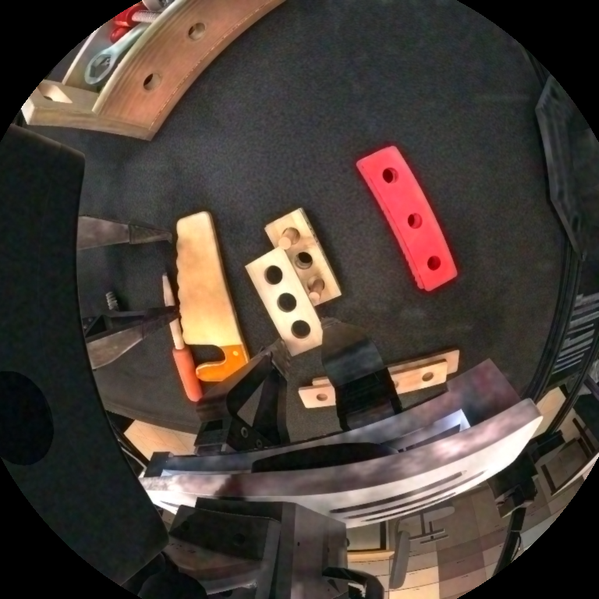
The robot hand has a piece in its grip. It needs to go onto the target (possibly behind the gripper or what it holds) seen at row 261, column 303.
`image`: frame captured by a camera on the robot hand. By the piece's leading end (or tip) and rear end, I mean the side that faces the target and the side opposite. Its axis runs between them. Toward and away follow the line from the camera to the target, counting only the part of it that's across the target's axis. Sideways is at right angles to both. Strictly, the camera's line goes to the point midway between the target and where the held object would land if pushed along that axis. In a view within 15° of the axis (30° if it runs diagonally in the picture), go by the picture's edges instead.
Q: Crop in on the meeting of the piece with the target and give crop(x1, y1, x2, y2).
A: crop(180, 180, 410, 410)
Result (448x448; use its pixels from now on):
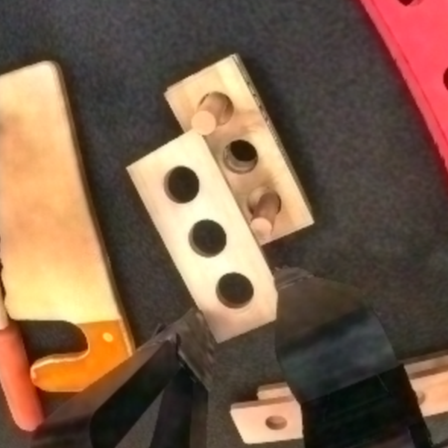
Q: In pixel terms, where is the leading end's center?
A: [210, 236]
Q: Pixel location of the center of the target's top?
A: [240, 158]
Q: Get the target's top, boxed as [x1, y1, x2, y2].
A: [161, 55, 315, 251]
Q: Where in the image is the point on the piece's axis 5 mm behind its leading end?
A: [207, 239]
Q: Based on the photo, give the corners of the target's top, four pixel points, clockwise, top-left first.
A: [161, 92], [232, 55], [315, 223], [247, 251]
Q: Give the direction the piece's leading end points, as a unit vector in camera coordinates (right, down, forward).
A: [0.18, -0.19, 0.97]
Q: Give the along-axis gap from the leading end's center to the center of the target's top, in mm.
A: 21.4 mm
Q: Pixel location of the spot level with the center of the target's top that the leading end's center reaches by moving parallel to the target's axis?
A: [221, 214]
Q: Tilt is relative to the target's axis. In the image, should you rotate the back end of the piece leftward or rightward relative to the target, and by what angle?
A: Rightward, 7°
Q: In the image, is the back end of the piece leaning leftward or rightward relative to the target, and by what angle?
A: Leftward, 7°
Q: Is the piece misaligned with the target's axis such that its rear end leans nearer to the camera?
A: yes
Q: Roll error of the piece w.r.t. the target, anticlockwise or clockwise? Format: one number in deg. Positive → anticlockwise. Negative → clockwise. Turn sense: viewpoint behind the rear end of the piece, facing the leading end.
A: 2
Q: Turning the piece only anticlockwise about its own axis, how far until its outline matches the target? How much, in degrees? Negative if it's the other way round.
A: -2
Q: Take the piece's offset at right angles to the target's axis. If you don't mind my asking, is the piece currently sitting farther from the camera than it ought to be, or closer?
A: farther
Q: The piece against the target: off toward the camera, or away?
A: away
